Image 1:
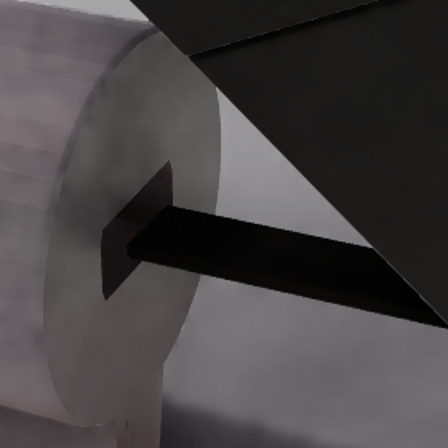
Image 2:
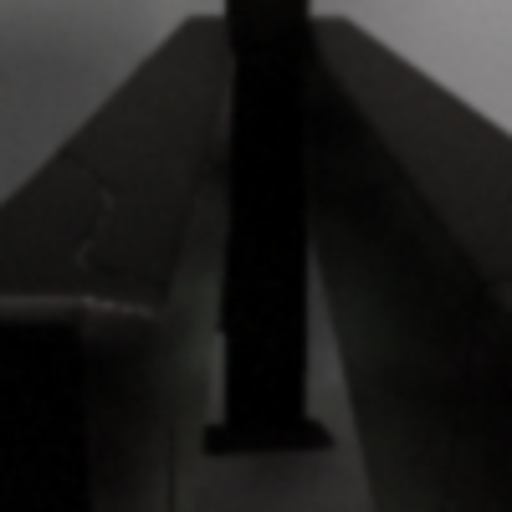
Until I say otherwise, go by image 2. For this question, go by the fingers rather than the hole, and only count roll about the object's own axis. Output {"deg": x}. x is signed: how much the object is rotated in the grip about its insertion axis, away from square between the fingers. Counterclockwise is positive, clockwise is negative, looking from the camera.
{"deg": 6.4}
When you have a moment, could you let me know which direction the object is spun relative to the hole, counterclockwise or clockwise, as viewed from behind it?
Clockwise
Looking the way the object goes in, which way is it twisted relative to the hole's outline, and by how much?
Clockwise, 4.7°
